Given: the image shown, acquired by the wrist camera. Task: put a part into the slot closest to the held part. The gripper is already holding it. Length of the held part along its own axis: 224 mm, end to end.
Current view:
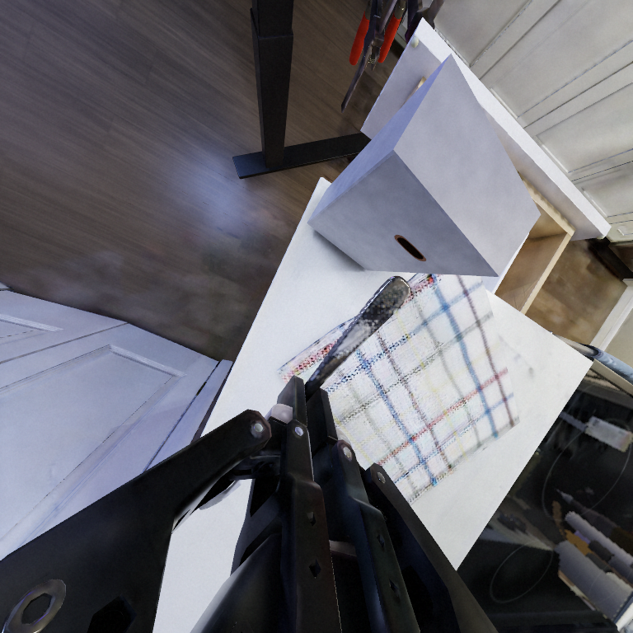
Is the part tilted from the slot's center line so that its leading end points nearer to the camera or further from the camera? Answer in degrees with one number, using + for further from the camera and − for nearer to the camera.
-4
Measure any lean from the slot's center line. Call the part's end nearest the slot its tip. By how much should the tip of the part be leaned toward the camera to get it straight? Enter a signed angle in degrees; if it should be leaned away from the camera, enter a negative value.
-4°
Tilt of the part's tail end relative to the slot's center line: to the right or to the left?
left
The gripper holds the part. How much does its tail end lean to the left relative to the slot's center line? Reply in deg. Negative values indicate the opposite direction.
10
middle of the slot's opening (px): [410, 248]
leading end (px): [405, 280]
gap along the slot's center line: 1.70 cm
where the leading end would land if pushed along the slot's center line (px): [422, 254]
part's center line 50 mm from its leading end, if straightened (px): [359, 353]
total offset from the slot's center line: 0.73 cm
